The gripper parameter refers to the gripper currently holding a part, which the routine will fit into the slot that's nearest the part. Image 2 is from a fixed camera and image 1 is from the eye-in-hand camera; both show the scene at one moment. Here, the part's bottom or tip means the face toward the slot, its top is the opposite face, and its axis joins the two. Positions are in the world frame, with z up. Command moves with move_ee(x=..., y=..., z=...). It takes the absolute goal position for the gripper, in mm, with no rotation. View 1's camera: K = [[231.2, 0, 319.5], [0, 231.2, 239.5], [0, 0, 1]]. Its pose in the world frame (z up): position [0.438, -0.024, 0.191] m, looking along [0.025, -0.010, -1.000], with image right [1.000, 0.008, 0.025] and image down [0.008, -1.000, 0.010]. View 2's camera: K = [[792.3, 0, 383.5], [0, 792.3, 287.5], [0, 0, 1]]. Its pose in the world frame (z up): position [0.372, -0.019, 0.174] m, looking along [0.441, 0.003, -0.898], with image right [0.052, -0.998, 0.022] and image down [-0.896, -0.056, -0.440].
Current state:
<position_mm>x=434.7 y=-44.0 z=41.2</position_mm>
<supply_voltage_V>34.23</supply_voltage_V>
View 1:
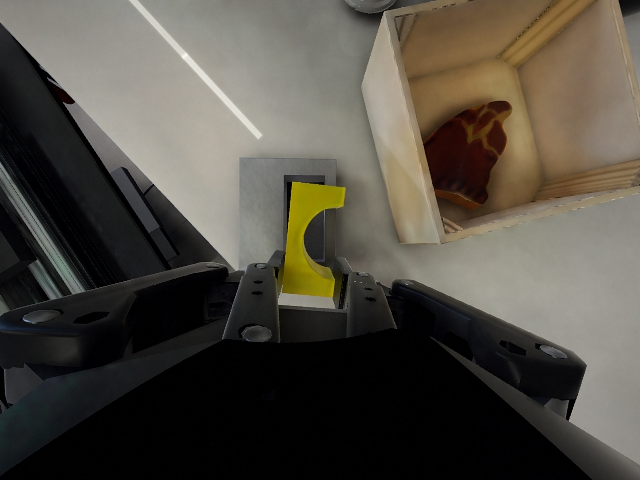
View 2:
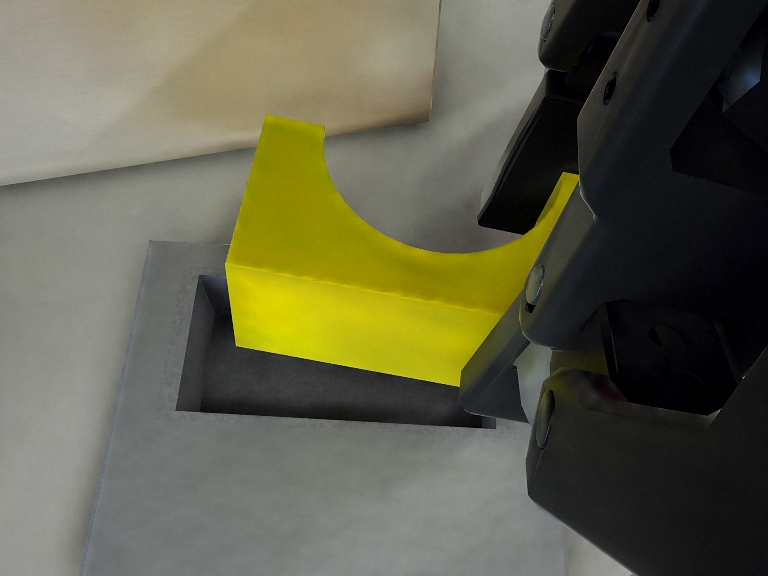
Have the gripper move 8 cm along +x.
move_ee(x=514.7, y=-44.0, z=41.2)
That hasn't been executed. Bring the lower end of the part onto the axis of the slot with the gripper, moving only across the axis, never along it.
move_ee(x=428.9, y=-31.5, z=41.2)
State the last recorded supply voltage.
34.23 V
